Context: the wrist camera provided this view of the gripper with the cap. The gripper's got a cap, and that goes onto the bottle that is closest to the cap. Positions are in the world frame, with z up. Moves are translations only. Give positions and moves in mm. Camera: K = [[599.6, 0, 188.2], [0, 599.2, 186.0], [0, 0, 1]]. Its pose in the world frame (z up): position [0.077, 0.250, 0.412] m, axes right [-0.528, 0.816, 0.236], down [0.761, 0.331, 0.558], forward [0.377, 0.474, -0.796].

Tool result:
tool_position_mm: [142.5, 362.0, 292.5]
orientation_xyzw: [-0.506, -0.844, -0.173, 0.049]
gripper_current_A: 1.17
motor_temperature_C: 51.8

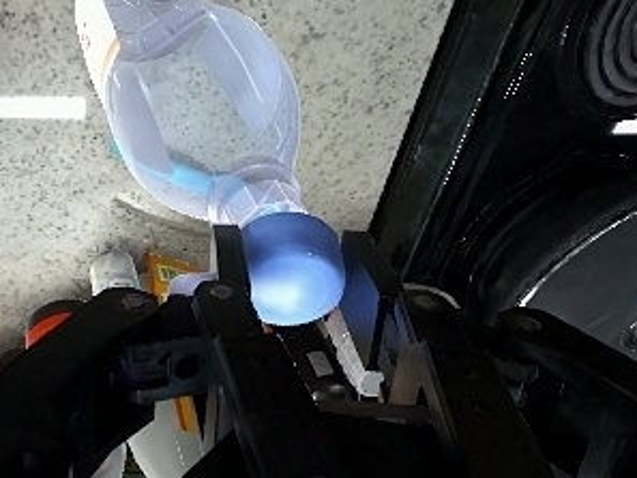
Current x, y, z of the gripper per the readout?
[142.5, 362.0, 292.5]
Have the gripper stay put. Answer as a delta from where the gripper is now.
[0.0, 0.0, 0.0]
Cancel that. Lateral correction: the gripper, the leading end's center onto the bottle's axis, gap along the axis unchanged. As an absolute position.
[144.7, 364.3, 292.5]
